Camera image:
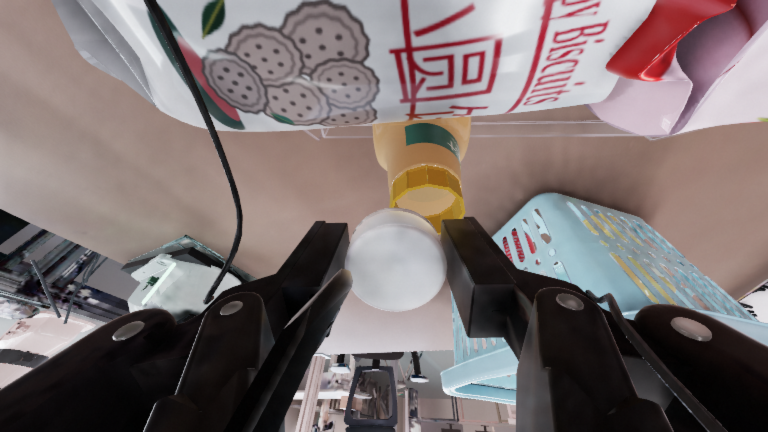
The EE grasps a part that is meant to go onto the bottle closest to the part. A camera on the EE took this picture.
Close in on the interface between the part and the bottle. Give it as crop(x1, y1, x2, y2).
crop(310, 140, 510, 340)
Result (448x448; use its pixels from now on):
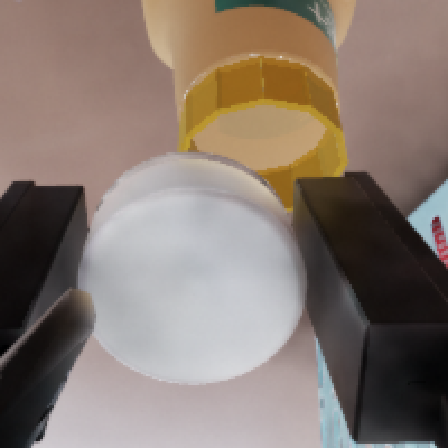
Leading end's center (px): (190, 245)
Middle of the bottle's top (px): (260, 164)
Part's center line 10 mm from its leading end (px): (190, 273)
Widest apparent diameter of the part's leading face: 201 px
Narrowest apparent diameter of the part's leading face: 178 px
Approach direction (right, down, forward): [0.06, -0.73, 0.68]
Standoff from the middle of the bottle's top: 13 mm
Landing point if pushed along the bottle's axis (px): (192, 193)
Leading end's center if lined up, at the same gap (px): (265, 217)
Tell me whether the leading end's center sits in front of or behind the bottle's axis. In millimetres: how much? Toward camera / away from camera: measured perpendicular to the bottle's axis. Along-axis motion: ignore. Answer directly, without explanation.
Behind, 9 mm
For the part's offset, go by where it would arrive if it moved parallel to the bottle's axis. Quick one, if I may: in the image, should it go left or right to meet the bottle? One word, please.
right
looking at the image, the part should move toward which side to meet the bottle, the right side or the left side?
the right side
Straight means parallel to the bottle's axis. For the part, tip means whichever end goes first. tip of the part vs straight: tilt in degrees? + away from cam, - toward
+26°
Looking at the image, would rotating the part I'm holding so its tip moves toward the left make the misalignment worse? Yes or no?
Yes
